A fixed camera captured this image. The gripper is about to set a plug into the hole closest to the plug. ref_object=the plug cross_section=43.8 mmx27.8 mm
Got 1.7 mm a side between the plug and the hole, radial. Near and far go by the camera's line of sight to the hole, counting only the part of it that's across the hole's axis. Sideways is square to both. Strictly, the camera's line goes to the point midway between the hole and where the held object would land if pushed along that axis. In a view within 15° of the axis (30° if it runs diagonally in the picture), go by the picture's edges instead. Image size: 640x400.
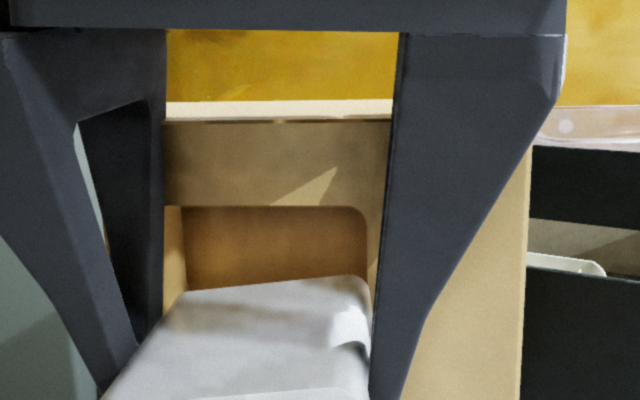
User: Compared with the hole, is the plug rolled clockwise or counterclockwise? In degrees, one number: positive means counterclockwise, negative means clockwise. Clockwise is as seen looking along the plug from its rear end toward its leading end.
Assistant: 7

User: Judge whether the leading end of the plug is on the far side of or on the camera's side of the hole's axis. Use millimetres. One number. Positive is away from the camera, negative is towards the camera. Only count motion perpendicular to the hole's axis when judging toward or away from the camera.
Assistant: 12.5

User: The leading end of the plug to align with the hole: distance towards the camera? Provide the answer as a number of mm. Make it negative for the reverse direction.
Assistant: 12.5

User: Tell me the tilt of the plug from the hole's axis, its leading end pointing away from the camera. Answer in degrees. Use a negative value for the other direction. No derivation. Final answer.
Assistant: 1

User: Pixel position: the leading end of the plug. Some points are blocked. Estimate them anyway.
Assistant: (276, 340)

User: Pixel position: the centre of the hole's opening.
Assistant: (259, 274)

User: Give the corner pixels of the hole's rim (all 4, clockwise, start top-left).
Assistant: (147, 205), (366, 205), (368, 341), (159, 337)

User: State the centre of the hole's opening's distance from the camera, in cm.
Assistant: 16.1 cm

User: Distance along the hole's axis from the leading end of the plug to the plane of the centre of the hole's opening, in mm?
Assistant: 1.4 mm

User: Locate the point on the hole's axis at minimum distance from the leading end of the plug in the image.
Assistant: (257, 276)

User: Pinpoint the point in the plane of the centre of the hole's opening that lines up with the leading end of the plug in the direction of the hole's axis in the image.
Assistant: (277, 337)
